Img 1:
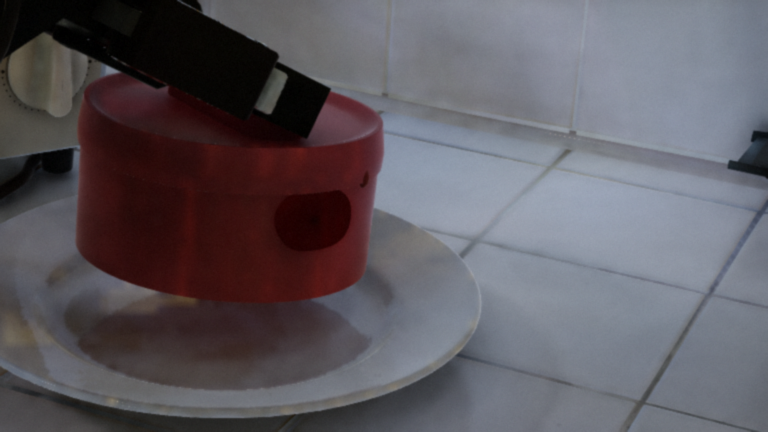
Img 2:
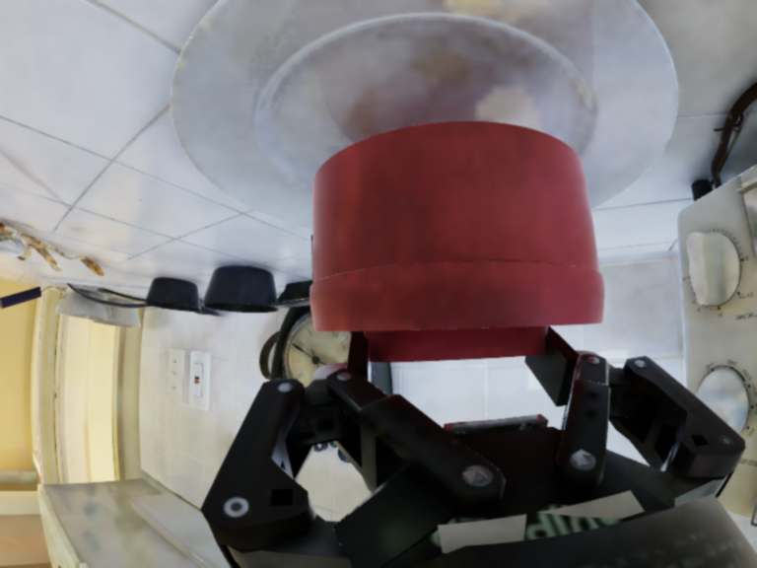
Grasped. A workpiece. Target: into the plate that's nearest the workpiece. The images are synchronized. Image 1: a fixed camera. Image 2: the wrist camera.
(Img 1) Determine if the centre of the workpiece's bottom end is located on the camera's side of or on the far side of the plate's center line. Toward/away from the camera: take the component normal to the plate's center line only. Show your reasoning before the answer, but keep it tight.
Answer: Img 1: leading end at (222, 250), plate at (216, 280)
Img 2: leading end at (448, 188), plate at (426, 162)
Let g be the gap along the axis, d the offset away from img 1's camera, and s the offset to the right in img 1
s ≈ 2.0 mm
In img 1 it looks 12.4 mm out along the axis: 0.9 g + 0.43 d = 12.4
In img 2 it looks 9.2 mm across the axis (right is positive): 0.78 d - 0.62 s = 9.2
Solving: g = 7.4 mm, d = 13.4 mm
Answer: far side
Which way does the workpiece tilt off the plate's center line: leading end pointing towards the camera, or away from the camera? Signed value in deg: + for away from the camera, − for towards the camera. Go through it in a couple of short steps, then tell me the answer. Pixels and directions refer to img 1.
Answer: If it were straight, the workpiece would be seen about 66° from end-on
It's seen about 71° from end-on
Its back end leans 71 - 66 = 5° away from the camera, so its leading end points towards the camera
Answer: -5
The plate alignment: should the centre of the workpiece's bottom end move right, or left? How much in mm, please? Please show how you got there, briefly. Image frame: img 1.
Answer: Leading end at (222, 250), plate at (216, 280)
Gap along the axis ≈ 7.4 mm
Pushed straight in, it lands at (222, 266)
Its miss has a component of 5.0 px right
Scale that way ≈ 2.48 px/mm
Offset = 5.0 / 2.48 = 2.0 mm
Answer: 2.0 mm left
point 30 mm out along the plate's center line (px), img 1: (218, 212)
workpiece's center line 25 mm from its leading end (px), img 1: (228, 192)
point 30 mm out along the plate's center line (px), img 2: (428, 228)
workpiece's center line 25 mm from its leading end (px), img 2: (452, 243)
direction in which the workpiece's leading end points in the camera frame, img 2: [-0.02, -0.99, 0.11]
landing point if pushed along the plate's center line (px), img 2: (447, 173)
